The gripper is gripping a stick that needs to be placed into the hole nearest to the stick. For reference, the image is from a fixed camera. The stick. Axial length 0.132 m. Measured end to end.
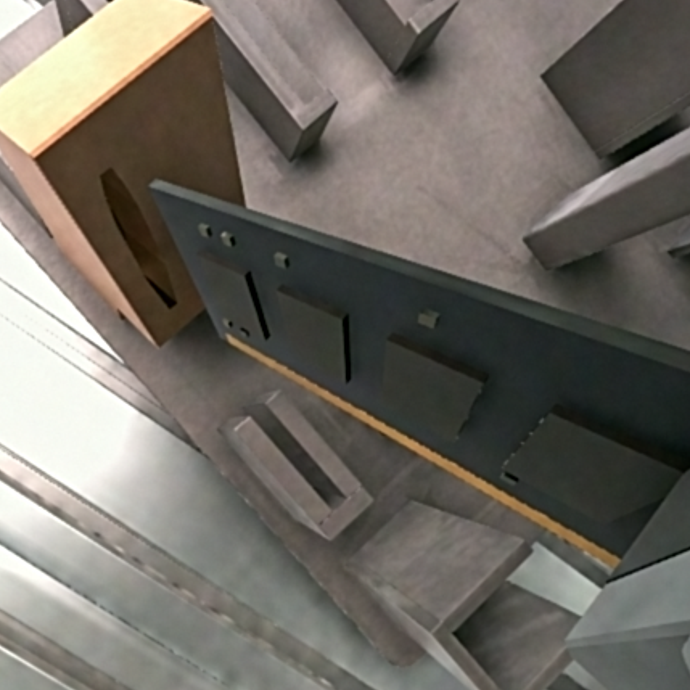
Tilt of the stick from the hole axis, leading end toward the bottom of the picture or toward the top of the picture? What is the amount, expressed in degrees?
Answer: 9° down
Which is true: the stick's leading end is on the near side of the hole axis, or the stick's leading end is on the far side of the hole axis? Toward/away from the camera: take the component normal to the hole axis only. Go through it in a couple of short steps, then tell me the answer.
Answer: Leading end at [194, 274], hole at [146, 252]
Gap along the axis ≈ 15.4 mm
Pushed straight in, it lands at [139, 230]
Its miss has a component of 17.5 px to the near side
Scale that way ≈ 4.53 px/mm
Offset = 17.5 / 4.53 = 3.9 mm
Answer: near side
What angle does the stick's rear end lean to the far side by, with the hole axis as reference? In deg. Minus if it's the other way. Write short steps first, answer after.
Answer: If it were straight, the stick would be seen about 50° from end-on
It's seen about 46° from end-on
Its rear end leans 50 - 46 = 4° to the near side, so its leading end points to the far side
Answer: -4
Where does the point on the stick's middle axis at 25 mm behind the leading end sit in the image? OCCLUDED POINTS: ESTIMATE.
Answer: [327, 337]
